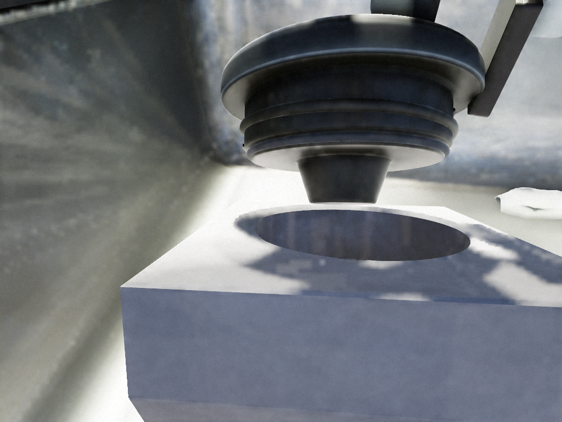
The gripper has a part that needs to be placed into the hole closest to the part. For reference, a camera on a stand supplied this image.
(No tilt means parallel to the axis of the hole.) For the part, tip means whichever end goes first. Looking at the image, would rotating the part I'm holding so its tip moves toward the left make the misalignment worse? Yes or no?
No

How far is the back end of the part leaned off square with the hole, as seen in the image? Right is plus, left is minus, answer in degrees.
-2°

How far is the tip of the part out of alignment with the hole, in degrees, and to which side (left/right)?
2 degrees, right

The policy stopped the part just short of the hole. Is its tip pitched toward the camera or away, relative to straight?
Its tip is pitched toward the camera.

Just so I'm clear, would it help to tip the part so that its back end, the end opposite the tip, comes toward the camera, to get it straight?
Yes

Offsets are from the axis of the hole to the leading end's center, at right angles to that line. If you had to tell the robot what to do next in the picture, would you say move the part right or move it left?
I'd say move it right.

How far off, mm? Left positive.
4.5 mm

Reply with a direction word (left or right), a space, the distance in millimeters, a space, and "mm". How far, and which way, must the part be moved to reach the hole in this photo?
right 4.5 mm

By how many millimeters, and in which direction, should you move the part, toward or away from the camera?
2.6 mm away from the camera
